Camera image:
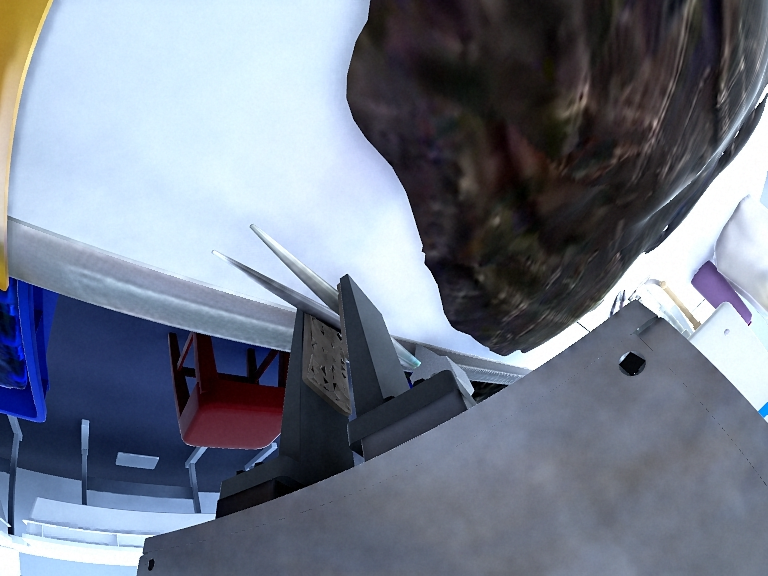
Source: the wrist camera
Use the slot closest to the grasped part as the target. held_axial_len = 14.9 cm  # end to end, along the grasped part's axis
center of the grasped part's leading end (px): (416, 366)
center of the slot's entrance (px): (432, 377)
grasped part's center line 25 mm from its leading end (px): (399, 355)
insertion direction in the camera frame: [0.48, 0.45, 0.75]
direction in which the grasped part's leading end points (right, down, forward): [0.45, 0.43, 0.79]
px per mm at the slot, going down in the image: 1.4
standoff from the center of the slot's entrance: 24 mm
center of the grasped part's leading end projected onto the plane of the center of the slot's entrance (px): (430, 375)
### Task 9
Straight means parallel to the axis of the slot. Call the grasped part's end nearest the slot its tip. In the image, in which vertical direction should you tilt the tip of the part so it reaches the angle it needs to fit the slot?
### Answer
Down
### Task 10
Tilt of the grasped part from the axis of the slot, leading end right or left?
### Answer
left
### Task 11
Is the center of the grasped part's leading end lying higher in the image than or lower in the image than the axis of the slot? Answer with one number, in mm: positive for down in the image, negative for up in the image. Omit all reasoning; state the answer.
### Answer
-1
